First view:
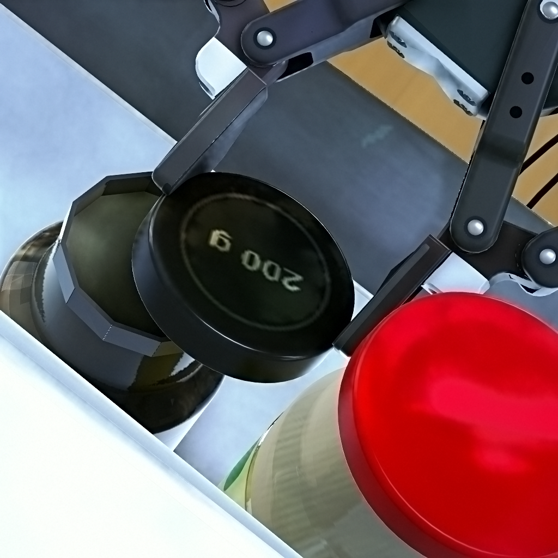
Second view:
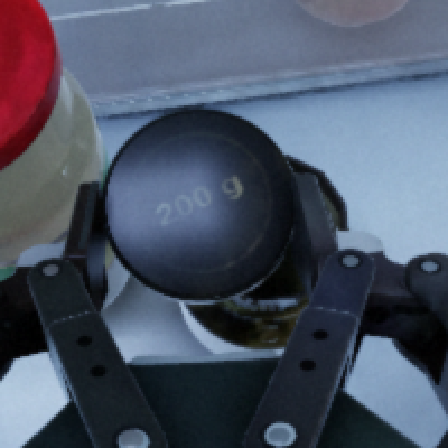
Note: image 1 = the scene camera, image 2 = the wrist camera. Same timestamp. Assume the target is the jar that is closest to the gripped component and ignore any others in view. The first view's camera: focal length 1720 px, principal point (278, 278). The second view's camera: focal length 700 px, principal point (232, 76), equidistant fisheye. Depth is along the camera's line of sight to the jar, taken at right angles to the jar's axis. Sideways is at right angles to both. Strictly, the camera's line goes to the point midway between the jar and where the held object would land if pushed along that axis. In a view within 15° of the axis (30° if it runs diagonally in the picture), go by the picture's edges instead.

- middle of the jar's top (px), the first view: (157, 254)
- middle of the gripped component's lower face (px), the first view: (236, 286)
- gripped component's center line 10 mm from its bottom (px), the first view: (253, 264)
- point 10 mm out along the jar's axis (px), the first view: (168, 235)
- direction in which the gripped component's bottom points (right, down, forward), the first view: [-0.45, 0.56, 0.69]
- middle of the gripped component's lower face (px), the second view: (200, 209)
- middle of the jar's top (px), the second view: (271, 224)
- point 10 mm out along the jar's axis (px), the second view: (273, 213)
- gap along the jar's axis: 15 mm
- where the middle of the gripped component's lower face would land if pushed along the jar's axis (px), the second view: (201, 225)
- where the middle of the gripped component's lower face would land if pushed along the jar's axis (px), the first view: (217, 314)

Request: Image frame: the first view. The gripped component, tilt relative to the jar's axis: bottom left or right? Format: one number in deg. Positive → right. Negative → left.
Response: -2

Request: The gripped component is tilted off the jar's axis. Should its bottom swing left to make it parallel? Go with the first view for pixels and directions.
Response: no

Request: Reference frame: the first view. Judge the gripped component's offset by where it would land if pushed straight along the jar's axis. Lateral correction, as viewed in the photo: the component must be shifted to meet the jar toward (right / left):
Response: Left

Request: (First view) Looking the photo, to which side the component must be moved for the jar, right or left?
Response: Left

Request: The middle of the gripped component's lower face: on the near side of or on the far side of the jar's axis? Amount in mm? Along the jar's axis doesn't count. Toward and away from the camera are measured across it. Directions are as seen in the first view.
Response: near side, 6 mm

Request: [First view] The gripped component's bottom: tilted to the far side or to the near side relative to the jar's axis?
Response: near side

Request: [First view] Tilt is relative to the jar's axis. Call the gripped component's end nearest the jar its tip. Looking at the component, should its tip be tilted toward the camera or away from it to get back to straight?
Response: away
